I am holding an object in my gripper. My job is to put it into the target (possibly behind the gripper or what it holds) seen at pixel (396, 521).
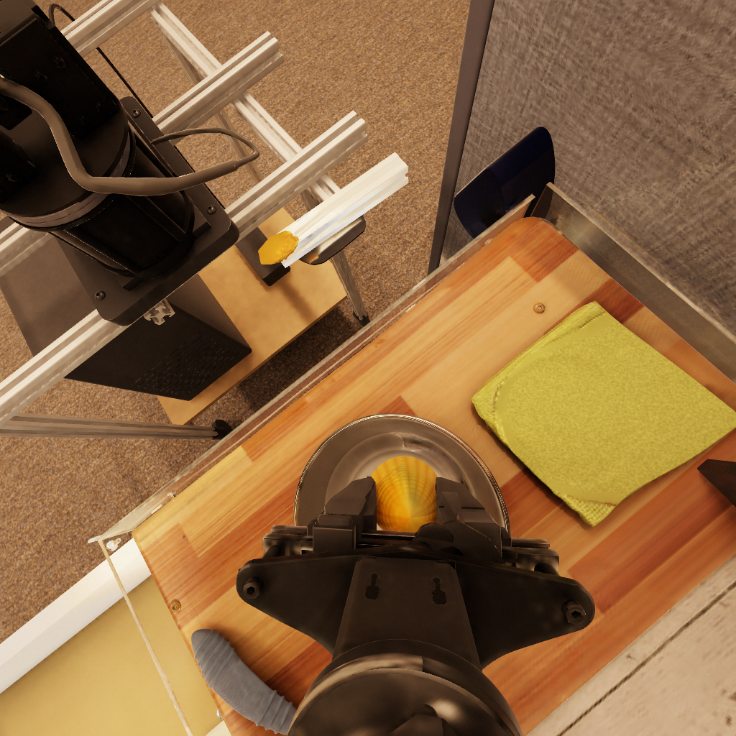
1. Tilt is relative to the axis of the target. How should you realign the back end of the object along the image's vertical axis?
Tilt it up
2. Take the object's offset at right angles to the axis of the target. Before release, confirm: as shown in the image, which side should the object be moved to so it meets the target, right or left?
Left
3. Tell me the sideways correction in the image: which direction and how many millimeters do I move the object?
Left, 4.8 mm
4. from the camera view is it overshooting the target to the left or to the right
to the right
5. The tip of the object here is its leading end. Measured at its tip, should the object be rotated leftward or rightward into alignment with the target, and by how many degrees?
Rightward, 4.6°
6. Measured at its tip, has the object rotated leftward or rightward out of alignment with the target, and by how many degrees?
Leftward, 4.6°
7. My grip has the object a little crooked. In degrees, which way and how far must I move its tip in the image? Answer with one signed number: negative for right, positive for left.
-4.6°
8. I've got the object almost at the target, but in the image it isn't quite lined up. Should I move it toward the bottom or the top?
bottom
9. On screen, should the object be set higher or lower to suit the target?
lower
